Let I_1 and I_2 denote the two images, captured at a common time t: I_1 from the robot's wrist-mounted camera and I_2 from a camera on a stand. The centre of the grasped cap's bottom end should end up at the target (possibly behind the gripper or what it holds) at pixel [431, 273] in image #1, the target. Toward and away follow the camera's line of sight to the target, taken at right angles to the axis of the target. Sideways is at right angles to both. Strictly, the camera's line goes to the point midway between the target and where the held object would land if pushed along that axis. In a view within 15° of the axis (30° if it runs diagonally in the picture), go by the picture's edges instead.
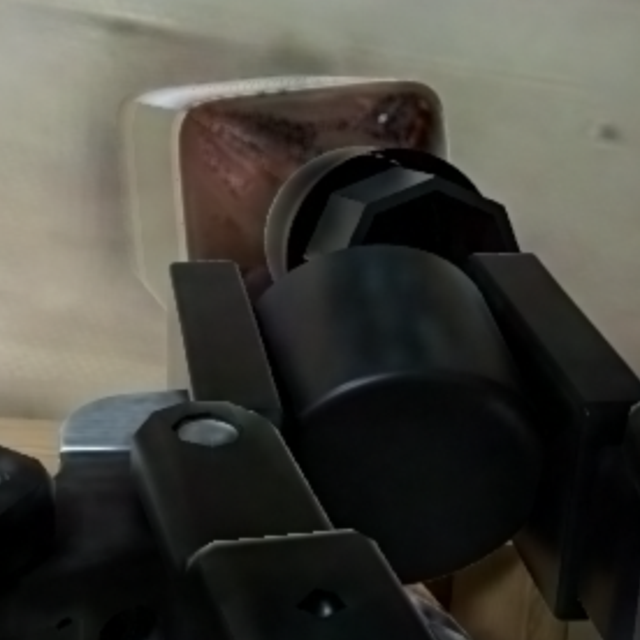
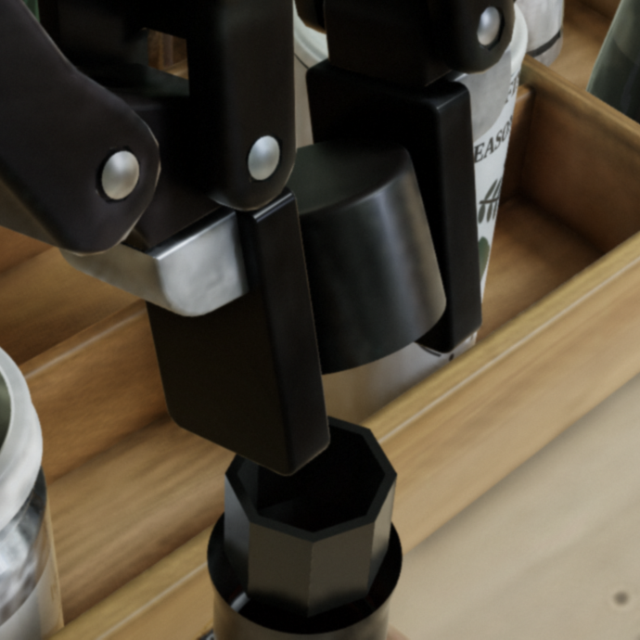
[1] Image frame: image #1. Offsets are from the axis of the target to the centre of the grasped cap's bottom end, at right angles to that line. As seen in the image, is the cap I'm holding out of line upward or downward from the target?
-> downward
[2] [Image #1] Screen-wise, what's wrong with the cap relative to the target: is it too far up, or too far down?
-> It's too far down on the screen.
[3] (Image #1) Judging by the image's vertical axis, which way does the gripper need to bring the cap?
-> Up
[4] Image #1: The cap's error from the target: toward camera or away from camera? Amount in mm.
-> Toward camera, 7 mm.
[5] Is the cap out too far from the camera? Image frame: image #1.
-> No
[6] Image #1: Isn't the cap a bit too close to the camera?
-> Yes
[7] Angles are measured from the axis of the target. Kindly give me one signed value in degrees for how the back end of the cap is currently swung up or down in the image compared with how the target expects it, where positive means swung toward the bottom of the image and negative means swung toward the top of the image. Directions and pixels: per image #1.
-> +25°
